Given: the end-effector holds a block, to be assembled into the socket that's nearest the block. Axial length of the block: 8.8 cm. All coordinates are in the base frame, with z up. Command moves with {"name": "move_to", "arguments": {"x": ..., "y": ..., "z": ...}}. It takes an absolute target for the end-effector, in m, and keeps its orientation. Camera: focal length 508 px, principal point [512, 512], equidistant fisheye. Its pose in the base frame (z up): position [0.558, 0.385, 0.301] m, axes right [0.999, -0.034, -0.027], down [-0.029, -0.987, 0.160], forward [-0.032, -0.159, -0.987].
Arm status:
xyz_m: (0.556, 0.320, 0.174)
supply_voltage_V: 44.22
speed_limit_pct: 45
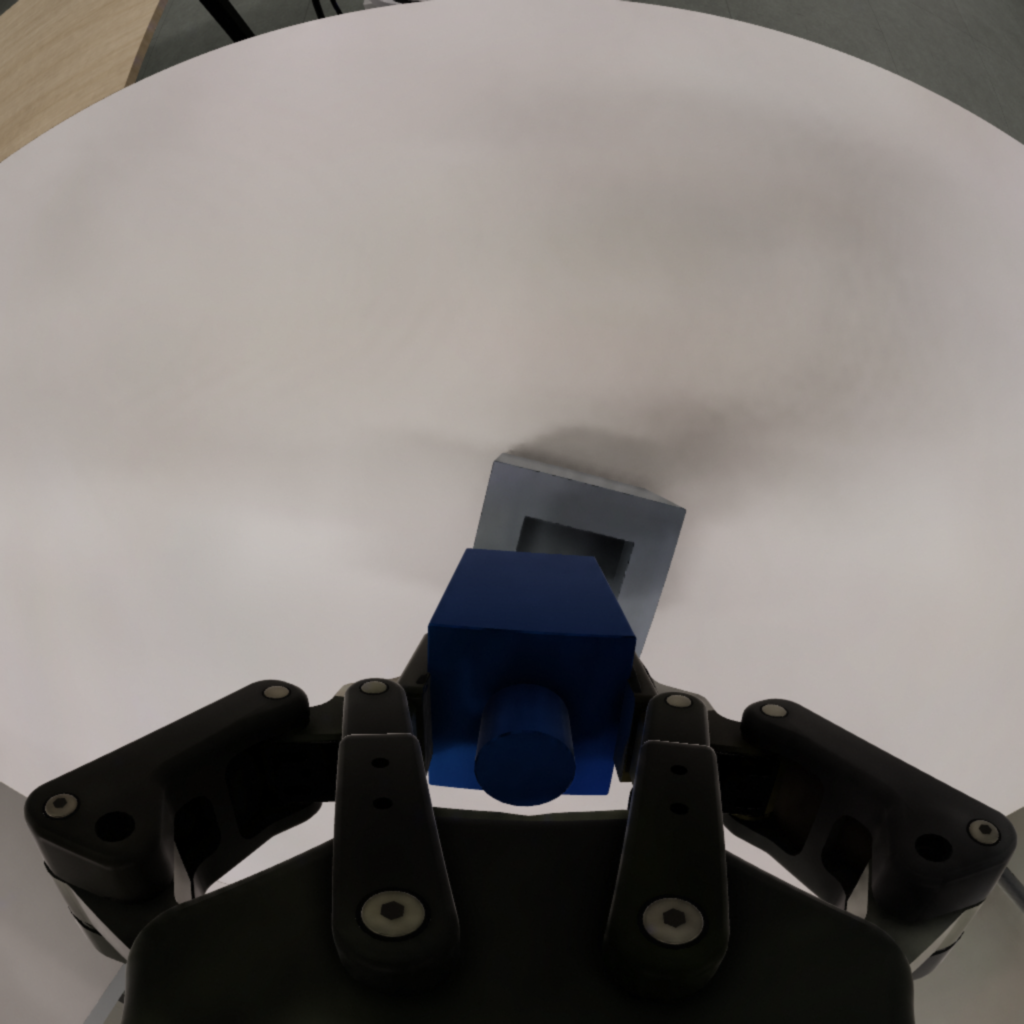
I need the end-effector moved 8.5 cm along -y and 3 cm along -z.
{"name": "move_to", "arguments": {"x": 0.556, "y": 0.235, "z": 0.144}}

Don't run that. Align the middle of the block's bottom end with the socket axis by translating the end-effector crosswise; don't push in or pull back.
{"name": "move_to", "arguments": {"x": 0.574, "y": 0.314, "z": 0.174}}
